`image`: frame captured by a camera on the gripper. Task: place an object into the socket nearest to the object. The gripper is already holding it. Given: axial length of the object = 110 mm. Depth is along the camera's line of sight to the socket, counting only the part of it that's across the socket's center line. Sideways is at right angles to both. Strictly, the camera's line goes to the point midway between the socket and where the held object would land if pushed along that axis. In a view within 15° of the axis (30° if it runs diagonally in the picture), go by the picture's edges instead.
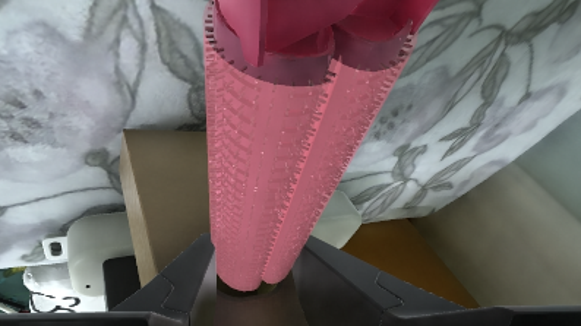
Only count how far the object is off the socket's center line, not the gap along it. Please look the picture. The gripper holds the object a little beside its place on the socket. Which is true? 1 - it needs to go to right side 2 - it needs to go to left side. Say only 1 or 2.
2
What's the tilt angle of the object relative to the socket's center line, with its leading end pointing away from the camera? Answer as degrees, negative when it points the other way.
+20
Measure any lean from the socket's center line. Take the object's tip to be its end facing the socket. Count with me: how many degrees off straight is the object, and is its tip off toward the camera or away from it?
20 degrees, away from the camera.
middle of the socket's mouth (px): (240, 262)
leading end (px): (251, 254)
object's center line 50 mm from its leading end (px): (271, 168)
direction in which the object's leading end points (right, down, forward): [0.02, 0.50, 0.86]
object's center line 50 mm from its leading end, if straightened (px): (323, 137)
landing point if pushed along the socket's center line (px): (245, 264)
